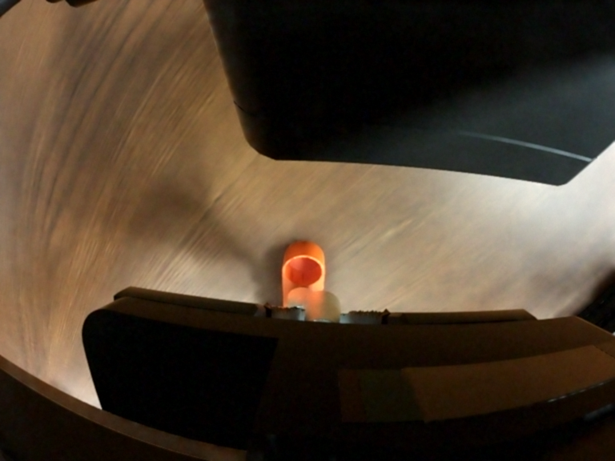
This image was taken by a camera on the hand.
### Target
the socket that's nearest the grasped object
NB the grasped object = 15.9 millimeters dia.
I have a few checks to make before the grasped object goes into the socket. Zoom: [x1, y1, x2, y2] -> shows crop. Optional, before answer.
[260, 230, 400, 370]
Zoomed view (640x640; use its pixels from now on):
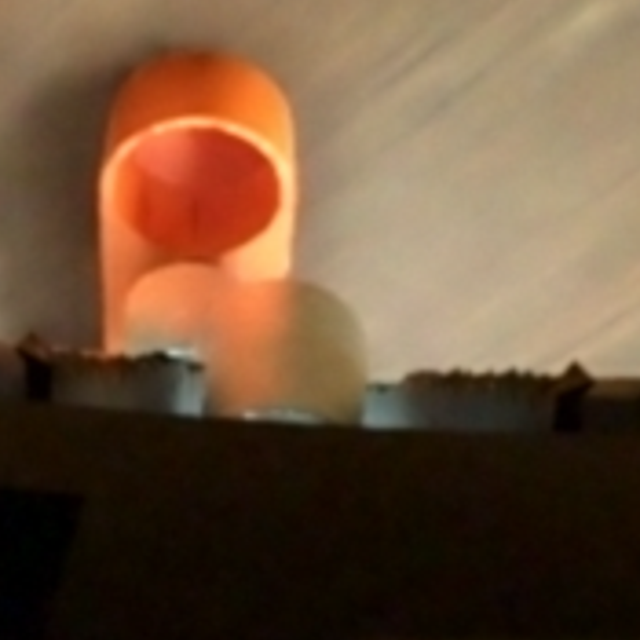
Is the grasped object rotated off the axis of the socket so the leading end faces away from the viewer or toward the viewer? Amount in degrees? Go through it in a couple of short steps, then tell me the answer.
Leading end at (281, 350)
10 mm back along its center line: (280, 411)
If it were straight, that would be at (282, 432)
The difference has a component of 18.6 px toward the viewer
At about 7.53 px/mm, that's 18.6 / 7.53 = 2.5 mm
Its rear end leans asin(2.5 / 10) = 14° that way, so its leading end points away from the viewer
Answer: away, 14°
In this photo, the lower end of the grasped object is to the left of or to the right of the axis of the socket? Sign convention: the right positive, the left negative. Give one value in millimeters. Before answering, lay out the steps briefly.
Leading end at (281, 350), socket at (197, 193)
Gap along the axis ≈ 12.9 mm
Pushed straight in, it lands at (279, 256)
Its miss has a component of 82.9 px to the right
Scale that way ≈ 10.32 px/mm
Offset = 82.9 / 10.32 = 8.0 mm
Answer: 8.0
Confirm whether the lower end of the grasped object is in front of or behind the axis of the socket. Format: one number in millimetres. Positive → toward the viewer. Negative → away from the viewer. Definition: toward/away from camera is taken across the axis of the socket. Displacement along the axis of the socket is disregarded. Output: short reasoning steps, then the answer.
Leading end at (281, 350), socket at (197, 193)
Gap along the axis ≈ 12.9 mm
Pushed straight in, it lands at (279, 256)
Its miss has a component of 62.9 px away from the viewer
Scale that way ≈ 7.77 px/mm
Offset = 62.9 / 7.77 = 8.1 mm
Answer: -8.1
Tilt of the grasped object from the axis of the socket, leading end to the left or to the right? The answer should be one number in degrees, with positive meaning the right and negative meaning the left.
2
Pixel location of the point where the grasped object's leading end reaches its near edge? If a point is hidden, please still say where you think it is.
(284, 275)
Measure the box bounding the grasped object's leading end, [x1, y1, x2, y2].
[194, 275, 367, 420]
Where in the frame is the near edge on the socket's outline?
(196, 125)
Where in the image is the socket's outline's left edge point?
(112, 191)
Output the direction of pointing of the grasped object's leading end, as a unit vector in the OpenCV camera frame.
[0.05, -0.30, 0.95]
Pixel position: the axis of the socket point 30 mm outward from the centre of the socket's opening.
(184, 433)
